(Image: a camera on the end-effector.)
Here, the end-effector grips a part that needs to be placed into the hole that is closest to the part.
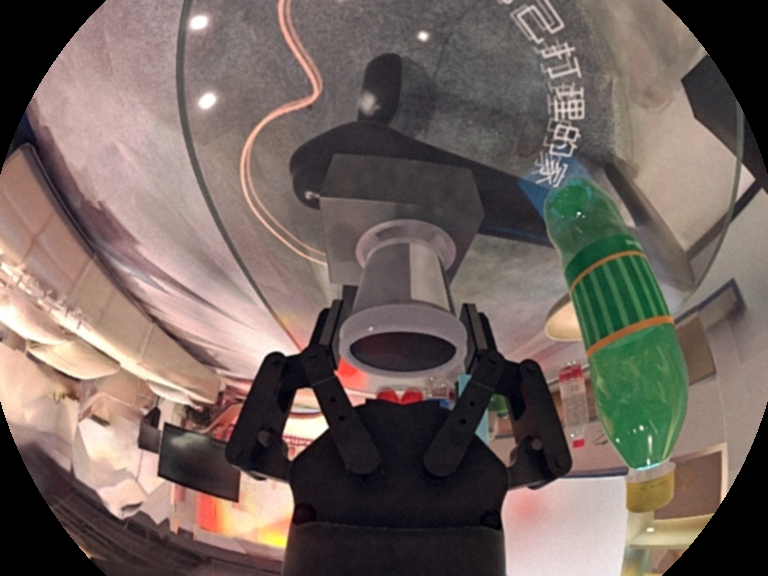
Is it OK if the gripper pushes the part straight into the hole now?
Not yet. Swing the part's back end 6° further from the camera, pivoting on its leading end. Shift the part 0.9 mm to the right. Then push it straight in.
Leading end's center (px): [404, 263]
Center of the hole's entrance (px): [405, 255]
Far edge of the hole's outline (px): [405, 280]
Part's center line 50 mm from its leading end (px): [403, 328]
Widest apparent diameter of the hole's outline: 86 px
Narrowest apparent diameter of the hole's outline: 55 px
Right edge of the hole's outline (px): [448, 256]
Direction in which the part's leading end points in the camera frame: [0.06, -0.79, 0.61]
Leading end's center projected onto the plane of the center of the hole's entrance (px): [404, 255]
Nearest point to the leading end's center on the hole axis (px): [405, 263]
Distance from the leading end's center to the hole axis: 0.9 mm
